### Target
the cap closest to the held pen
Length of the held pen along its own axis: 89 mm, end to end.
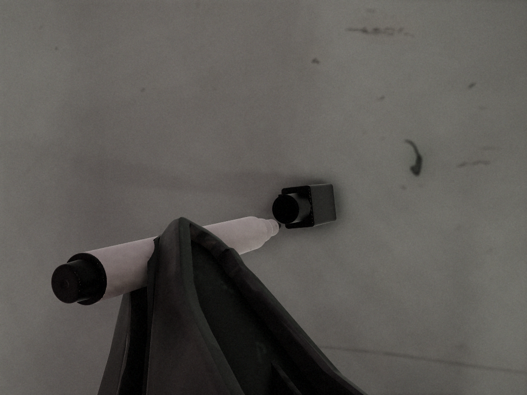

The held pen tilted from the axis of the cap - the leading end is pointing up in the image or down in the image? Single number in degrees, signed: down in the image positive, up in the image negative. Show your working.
Leading end at [278, 225]
50 mm back along its center line: [190, 249]
If it were straight, that would be at [189, 245]
The difference has a component of 4.7 px down in the image
At about 4.43 px/mm, that's 4.7 / 4.43 = 1.1 mm
Its back end leans asin(1.1 / 50) = 1° that way, so its leading end points up in the image
Final answer: -1

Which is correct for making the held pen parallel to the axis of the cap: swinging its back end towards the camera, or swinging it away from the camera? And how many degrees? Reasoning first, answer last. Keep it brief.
Leading end at [278, 225]
50 mm back along its center line: [190, 249]
If it were straight, that would be at [189, 245]
The difference has a component of 0.0 px towards the camera
At about 3.74 px/mm, that's 0.0 / 3.74 = 0.0 mm
Its back end leans asin(0.0 / 50) = 0° that way
Final answer: 0°

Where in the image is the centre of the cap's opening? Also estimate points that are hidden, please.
[285, 209]

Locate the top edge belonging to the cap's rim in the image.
[282, 197]

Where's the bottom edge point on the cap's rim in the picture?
[287, 221]

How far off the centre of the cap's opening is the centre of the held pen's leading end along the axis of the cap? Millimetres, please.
7.6 mm

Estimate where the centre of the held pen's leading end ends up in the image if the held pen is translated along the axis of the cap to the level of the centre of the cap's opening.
[288, 223]
